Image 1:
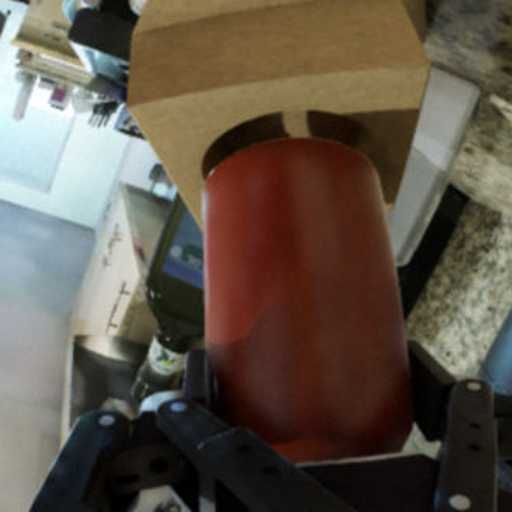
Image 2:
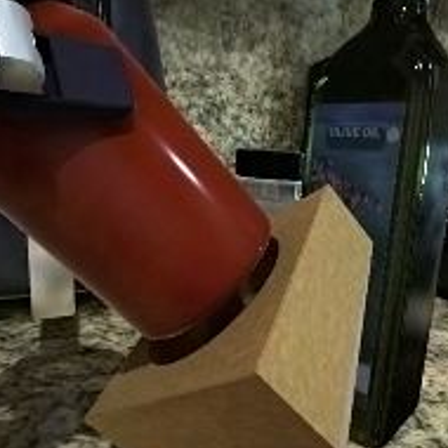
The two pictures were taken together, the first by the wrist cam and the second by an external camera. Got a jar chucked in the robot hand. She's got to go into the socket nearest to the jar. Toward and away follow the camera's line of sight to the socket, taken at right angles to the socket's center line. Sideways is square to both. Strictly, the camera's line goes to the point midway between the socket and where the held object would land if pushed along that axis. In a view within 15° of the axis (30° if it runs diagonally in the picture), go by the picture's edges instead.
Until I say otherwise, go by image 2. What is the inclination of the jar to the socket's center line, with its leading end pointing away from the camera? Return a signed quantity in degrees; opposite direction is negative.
+1

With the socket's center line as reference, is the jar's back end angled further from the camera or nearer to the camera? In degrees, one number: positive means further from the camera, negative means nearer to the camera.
-1

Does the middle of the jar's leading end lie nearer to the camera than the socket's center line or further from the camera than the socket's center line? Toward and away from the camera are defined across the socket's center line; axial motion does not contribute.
Further

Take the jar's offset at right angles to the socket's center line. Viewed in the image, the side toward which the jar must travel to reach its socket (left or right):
Left

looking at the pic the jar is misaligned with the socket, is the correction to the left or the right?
to the left

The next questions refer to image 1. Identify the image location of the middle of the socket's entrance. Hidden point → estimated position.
[291, 167]

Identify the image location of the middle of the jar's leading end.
[290, 185]

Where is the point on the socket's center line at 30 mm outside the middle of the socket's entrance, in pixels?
[300, 234]

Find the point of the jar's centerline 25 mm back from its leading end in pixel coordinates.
[296, 240]

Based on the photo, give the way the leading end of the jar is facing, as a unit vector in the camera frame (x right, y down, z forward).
[-0.02, -0.96, 0.29]

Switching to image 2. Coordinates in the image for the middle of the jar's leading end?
[210, 277]

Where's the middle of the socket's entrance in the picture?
[212, 294]

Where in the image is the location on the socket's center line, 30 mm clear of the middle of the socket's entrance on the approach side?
[163, 244]

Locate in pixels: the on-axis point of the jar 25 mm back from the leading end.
[170, 235]

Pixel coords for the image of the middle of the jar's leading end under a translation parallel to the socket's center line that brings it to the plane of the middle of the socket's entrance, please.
[219, 286]

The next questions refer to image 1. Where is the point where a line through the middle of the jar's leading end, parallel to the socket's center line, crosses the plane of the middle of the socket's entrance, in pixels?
[288, 173]
